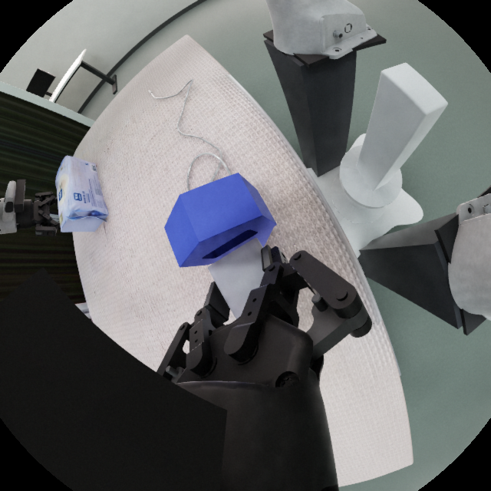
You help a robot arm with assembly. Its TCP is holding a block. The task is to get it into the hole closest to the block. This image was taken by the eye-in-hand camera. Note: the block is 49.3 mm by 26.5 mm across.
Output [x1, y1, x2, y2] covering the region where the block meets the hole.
[190, 210, 290, 310]
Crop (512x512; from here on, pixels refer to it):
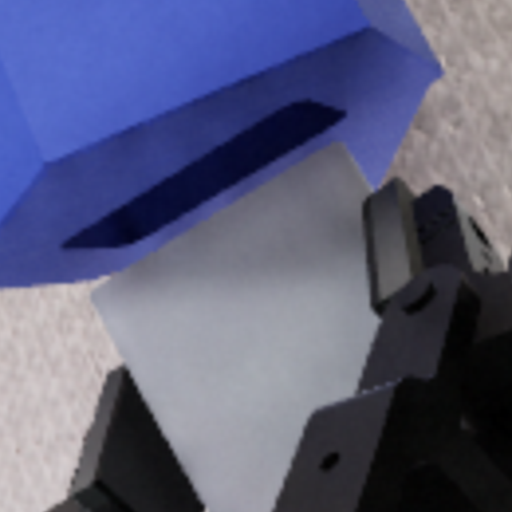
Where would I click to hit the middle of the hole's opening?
(204, 180)
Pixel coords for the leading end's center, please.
(225, 230)
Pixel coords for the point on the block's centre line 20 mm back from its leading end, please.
(284, 330)
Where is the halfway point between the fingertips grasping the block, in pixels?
(283, 328)
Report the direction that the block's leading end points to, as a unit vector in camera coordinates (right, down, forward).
[-0.50, -0.83, 0.25]
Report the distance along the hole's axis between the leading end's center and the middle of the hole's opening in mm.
8.7 mm
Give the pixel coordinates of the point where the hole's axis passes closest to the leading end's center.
(226, 225)
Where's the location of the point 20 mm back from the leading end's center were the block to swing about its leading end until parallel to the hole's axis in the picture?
(276, 335)
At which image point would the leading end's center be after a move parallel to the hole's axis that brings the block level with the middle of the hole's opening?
(204, 186)
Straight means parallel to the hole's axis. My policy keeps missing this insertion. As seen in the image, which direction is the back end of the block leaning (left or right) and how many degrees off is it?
Right, 4.1 degrees
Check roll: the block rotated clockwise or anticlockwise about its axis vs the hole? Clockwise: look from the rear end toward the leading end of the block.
clockwise
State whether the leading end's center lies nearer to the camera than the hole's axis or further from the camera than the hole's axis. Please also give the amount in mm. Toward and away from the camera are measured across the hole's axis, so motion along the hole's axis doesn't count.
Unclear from this view: probably between 1.0 mm further and 13.0 mm further. A closer look or another angle would help.
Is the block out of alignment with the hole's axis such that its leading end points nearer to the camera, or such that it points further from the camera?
further
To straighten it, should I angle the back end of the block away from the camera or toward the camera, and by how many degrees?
Away from the camera, 3.3 degrees
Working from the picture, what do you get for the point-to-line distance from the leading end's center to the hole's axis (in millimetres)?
3.7
